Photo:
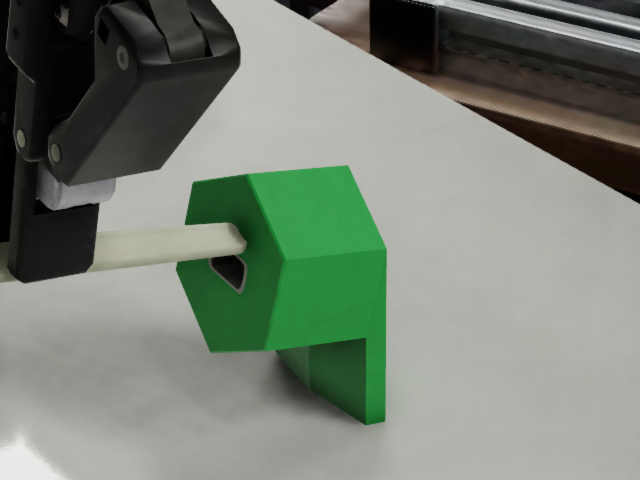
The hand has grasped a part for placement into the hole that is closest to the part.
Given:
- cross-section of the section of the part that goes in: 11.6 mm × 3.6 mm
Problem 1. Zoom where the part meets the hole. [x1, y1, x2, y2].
[130, 180, 320, 370]
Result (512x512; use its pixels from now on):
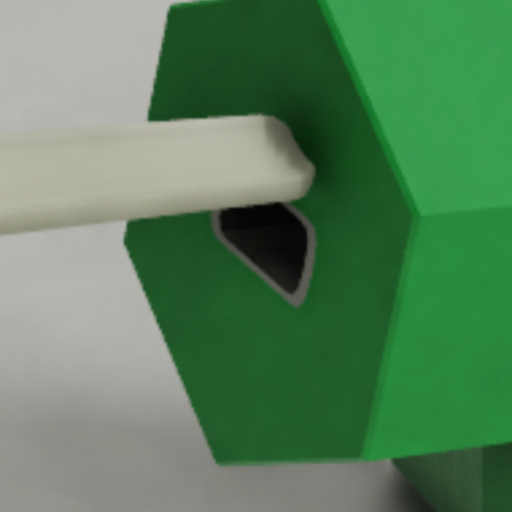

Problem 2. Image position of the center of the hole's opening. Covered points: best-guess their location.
(263, 229)

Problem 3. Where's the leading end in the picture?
(298, 155)

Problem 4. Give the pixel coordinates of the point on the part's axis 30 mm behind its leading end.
(42, 180)

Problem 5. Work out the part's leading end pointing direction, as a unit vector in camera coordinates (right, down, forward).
[0.83, -0.08, 0.55]

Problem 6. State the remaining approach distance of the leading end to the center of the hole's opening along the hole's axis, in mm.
0.6 mm

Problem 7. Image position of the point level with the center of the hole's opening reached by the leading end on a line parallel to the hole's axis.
(303, 155)

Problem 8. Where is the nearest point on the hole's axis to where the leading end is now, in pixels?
(258, 230)

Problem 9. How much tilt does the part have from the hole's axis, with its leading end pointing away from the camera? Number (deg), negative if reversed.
-1

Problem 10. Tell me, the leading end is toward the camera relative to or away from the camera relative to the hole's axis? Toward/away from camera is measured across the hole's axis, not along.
toward

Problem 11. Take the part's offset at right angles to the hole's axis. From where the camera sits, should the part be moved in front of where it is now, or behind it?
behind

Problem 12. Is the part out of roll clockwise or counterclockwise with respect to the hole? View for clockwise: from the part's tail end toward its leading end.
clockwise

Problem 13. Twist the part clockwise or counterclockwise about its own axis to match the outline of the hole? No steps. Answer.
counterclockwise
